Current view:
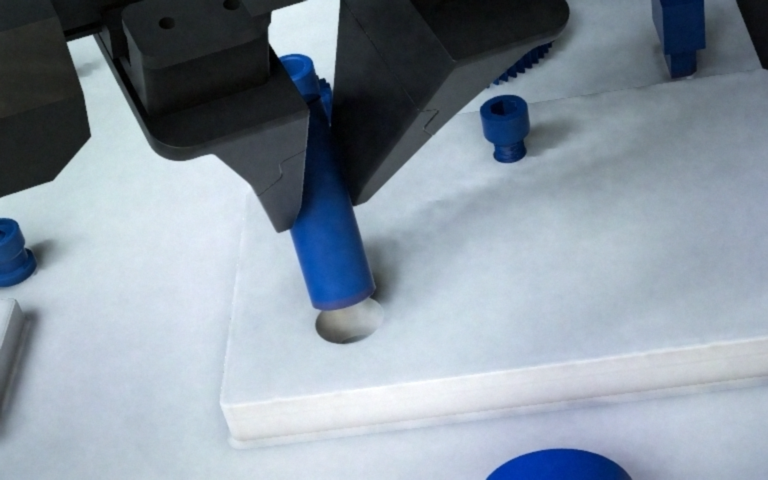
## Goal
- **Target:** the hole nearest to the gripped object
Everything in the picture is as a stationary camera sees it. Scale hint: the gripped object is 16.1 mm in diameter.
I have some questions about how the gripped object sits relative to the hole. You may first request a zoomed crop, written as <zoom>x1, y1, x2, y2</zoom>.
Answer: <zoom>180, 120, 490, 430</zoom>
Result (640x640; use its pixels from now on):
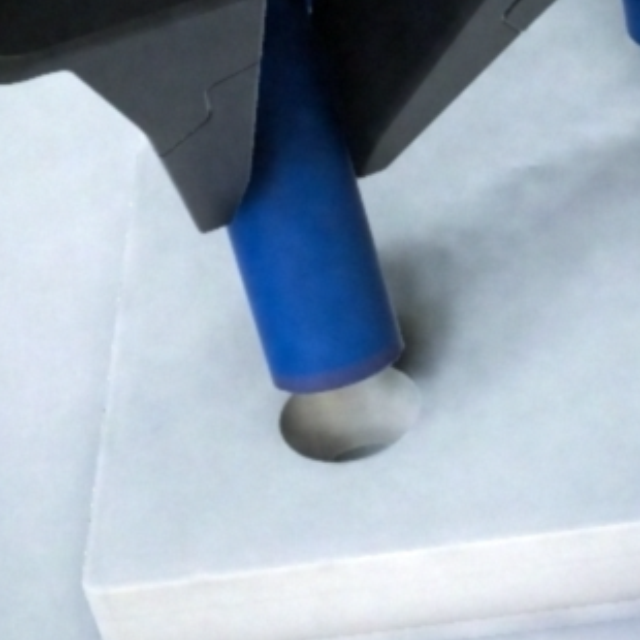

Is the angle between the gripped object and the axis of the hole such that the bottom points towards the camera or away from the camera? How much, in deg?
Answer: 23° towards

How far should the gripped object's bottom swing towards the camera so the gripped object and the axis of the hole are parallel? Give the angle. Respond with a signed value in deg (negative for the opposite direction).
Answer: -23
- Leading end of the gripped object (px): [339, 367]
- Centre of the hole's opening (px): [349, 410]
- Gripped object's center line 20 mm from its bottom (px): [292, 209]
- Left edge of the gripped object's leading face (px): [273, 386]
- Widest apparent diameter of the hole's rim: 141 px
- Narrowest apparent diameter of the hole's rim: 94 px
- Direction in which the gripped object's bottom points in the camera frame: [0.26, 0.92, 0.28]

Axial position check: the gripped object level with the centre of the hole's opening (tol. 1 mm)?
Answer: No
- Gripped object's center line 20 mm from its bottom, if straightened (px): [303, 238]
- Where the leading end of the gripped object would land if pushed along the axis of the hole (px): [351, 411]
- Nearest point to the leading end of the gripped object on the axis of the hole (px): [337, 366]
